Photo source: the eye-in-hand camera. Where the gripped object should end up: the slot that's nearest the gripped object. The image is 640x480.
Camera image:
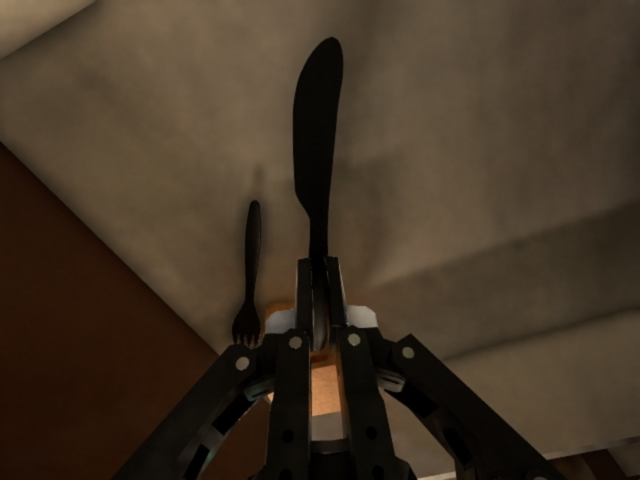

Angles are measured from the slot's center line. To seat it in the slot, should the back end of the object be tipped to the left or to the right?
left

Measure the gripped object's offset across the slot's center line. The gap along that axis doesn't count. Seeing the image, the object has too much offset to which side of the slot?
The right

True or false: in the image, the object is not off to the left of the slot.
True

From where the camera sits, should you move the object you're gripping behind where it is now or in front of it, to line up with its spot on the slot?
In front

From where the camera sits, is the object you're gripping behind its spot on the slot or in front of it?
Behind

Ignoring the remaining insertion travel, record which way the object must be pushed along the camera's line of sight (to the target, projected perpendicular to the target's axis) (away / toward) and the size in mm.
Toward, 2.8 mm
